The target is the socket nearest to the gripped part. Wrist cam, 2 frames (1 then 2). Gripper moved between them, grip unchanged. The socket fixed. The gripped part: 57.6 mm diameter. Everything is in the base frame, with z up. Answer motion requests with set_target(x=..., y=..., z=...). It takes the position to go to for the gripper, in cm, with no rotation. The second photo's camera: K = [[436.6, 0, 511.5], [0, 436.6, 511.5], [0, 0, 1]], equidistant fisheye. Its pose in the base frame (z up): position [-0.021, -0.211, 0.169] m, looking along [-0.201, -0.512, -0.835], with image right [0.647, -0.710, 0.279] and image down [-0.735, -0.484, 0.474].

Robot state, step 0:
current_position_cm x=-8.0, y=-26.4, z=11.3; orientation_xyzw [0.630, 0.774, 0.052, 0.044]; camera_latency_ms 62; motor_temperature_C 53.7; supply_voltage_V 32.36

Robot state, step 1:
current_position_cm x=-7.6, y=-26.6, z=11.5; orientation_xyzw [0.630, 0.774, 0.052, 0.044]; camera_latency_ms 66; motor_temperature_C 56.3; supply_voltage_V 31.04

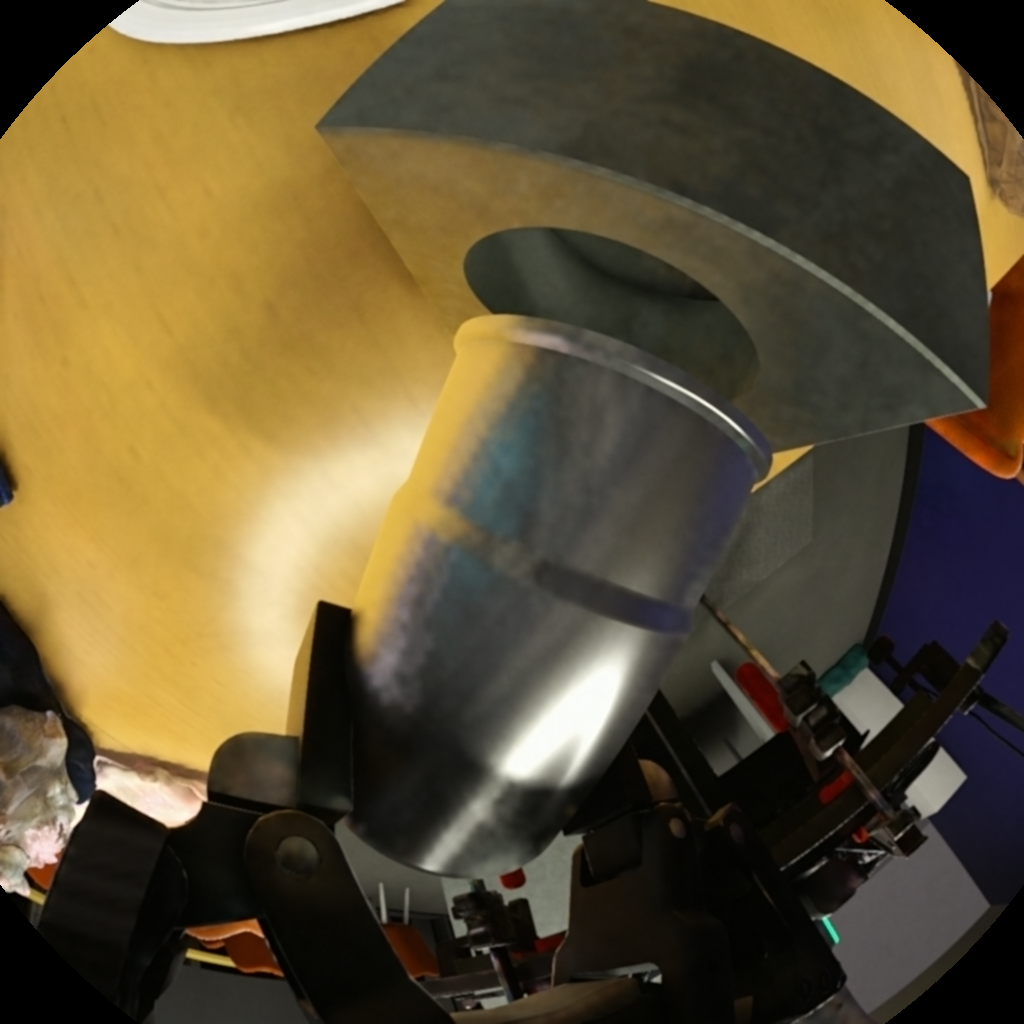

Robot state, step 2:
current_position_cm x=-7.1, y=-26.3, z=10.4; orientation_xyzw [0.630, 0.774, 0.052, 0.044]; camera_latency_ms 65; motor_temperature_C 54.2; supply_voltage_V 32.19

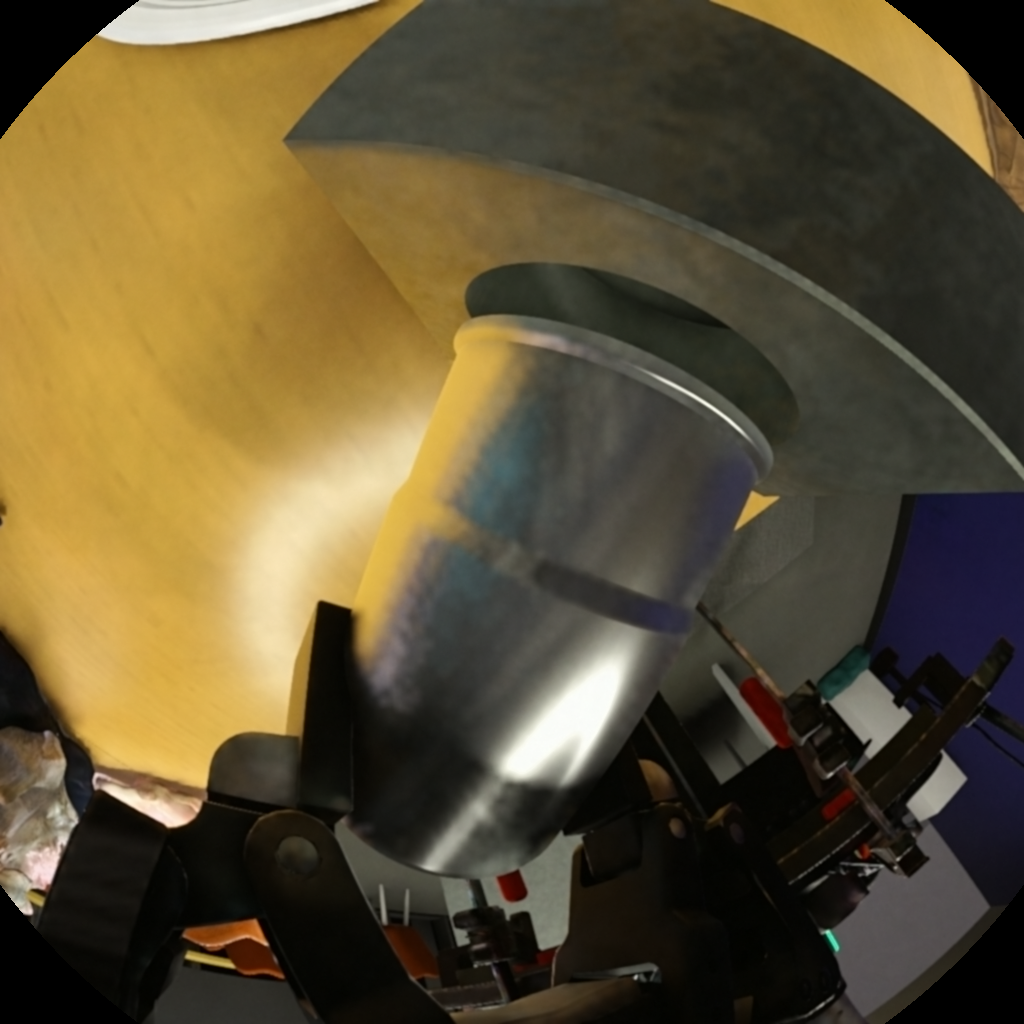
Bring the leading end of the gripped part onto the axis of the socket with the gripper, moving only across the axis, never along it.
set_target(x=-7.1, y=-26.1, z=10.6)
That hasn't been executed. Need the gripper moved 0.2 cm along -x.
set_target(x=-7.3, y=-26.3, z=10.4)
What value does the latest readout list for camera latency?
65 ms
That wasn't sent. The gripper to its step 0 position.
set_target(x=-8.0, y=-26.4, z=11.3)
